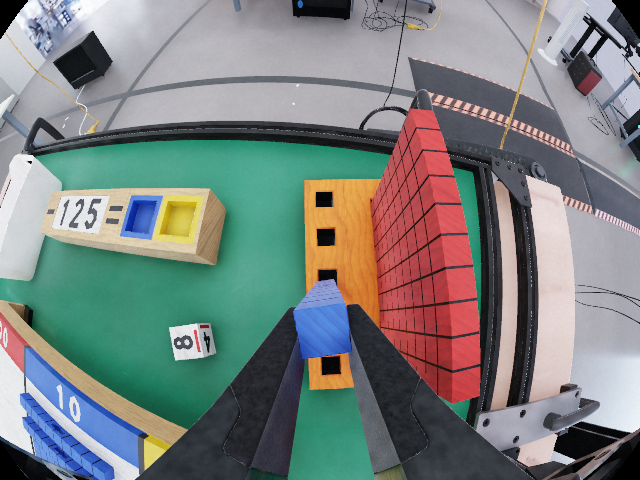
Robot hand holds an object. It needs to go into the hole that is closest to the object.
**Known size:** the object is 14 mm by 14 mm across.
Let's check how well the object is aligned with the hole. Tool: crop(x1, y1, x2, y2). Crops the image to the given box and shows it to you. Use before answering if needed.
crop(270, 220, 370, 320)
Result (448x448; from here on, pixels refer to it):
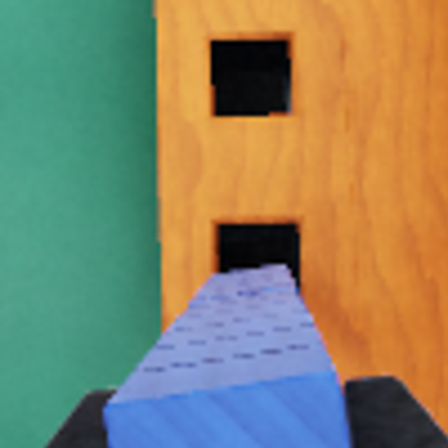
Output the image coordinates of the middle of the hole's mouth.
(259, 263)
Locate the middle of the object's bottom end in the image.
(253, 308)
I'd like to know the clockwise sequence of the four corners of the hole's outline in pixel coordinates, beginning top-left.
(213, 221), (301, 217), (305, 305), (216, 309)
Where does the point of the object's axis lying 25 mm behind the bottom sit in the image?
(252, 321)
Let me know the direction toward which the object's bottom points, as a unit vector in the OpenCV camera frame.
[0.03, 0.10, 0.99]
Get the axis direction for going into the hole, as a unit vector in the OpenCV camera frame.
[0.00, 0.28, 0.96]
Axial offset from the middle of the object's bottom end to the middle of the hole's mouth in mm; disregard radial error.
Unclear from nearly end-on: probably 0 to 20 mm. A side view would help.
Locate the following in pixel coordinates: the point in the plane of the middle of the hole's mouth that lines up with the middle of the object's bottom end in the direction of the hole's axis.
(253, 311)
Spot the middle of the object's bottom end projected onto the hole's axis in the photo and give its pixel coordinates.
(260, 259)
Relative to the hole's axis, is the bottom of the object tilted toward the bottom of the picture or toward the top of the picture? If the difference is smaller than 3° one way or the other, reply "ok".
up
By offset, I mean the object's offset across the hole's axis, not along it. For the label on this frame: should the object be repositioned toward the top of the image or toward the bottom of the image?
Top
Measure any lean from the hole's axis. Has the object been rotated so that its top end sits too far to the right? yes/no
no
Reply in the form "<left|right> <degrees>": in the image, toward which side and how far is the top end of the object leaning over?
left 2
